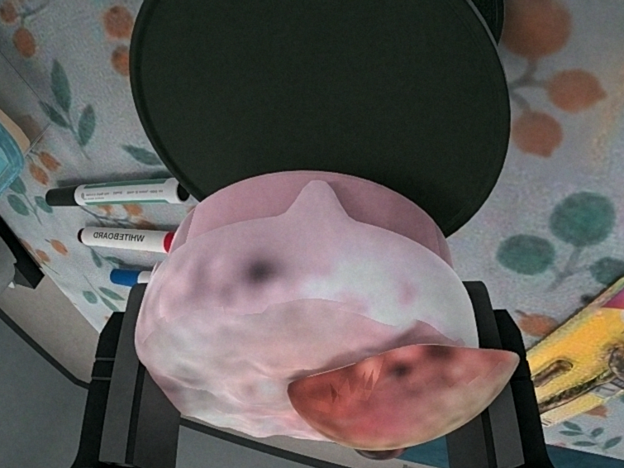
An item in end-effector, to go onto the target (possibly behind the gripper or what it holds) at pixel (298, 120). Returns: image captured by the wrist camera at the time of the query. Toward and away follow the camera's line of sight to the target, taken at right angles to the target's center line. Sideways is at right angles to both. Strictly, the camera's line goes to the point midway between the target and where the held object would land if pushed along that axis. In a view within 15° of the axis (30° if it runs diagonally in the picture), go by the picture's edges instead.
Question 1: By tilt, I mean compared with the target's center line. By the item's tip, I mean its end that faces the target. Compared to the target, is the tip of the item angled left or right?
Left.
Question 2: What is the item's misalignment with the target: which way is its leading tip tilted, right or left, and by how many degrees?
Left, 16 degrees
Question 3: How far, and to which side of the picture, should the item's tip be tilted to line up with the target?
16° to the right
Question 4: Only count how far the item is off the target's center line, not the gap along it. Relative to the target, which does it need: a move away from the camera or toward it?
toward
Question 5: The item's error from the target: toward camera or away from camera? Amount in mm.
Away from camera, 23 mm.
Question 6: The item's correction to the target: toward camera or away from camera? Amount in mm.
Toward camera, 23 mm.
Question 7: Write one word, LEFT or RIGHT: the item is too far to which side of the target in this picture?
RIGHT
